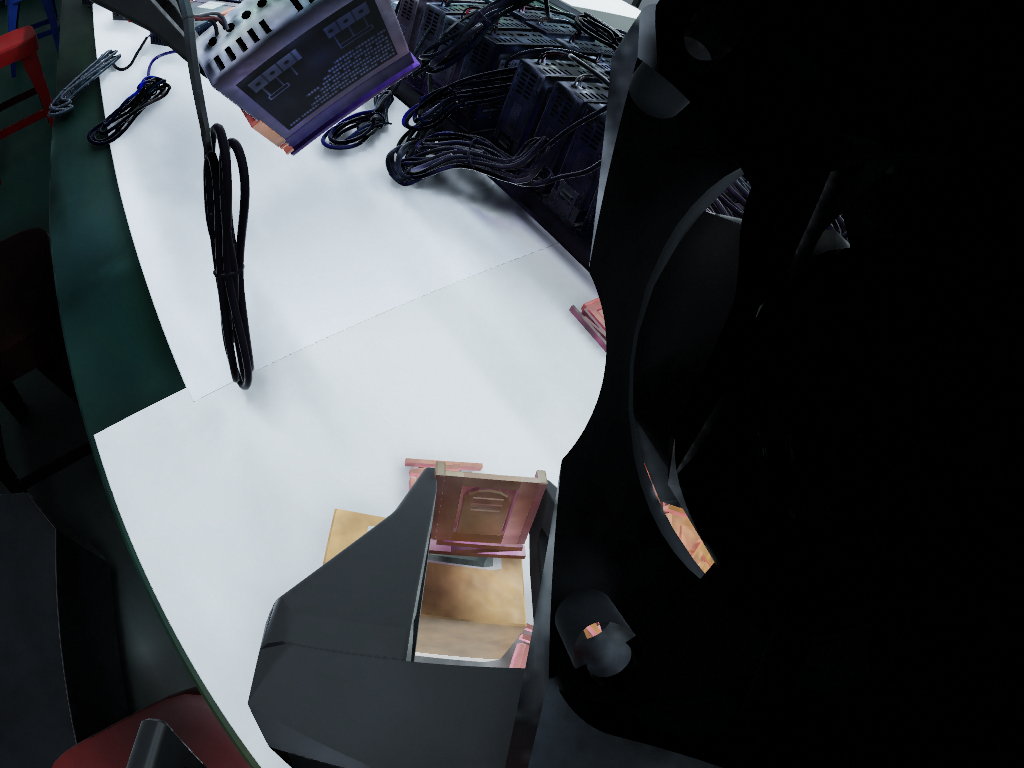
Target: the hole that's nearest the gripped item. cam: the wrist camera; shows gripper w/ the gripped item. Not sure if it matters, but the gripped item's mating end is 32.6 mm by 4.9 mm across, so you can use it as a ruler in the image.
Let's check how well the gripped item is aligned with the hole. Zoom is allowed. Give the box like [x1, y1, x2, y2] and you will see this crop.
[270, 330, 630, 690]
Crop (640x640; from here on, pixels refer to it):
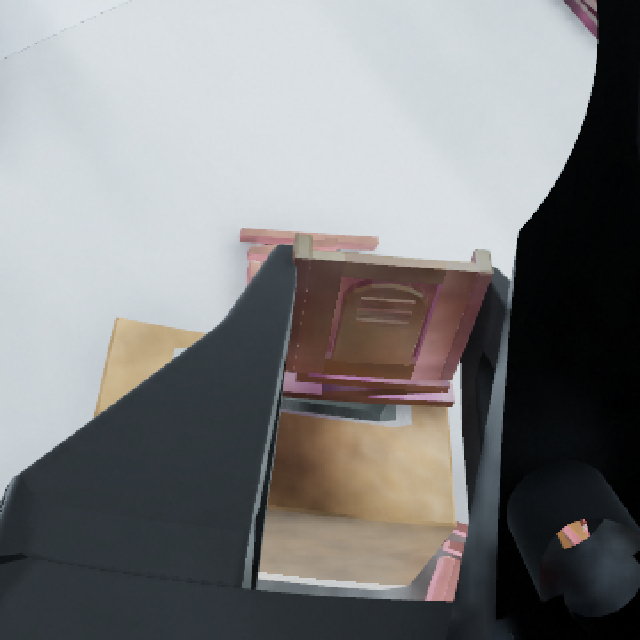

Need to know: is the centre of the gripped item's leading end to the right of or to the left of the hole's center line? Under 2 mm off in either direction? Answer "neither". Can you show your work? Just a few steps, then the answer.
Leading end at (359, 393), hole at (292, 388)
Gap along the axis ≈ 2.0 mm
Pushed straight in, it lands at (356, 399)
Its miss has a component of 63.4 px to the right
Scale that way ≈ 5.82 px/mm
Offset = 63.4 / 5.82 = 10.9 mm
Final answer: right

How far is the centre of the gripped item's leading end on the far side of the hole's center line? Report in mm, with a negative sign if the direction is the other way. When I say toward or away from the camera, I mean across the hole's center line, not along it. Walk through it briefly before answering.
Leading end at (359, 393), hole at (292, 388)
Gap along the axis ≈ 2.0 mm
Pushed straight in, it lands at (356, 399)
Its miss has a component of 12.5 px further from the camera
Scale that way ≈ 4.76 px/mm
Offset = 12.5 / 4.76 = 2.6 mm
Final answer: 2.6

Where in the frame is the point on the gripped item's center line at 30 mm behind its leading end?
(388, 281)

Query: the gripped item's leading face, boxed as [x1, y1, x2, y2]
[263, 376, 452, 407]

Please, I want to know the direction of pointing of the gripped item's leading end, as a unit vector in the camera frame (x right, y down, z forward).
[-0.20, 0.79, 0.59]

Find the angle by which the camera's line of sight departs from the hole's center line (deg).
33 degrees

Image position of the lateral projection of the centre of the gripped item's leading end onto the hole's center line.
(294, 382)

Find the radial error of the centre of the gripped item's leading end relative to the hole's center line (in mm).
11.2 mm
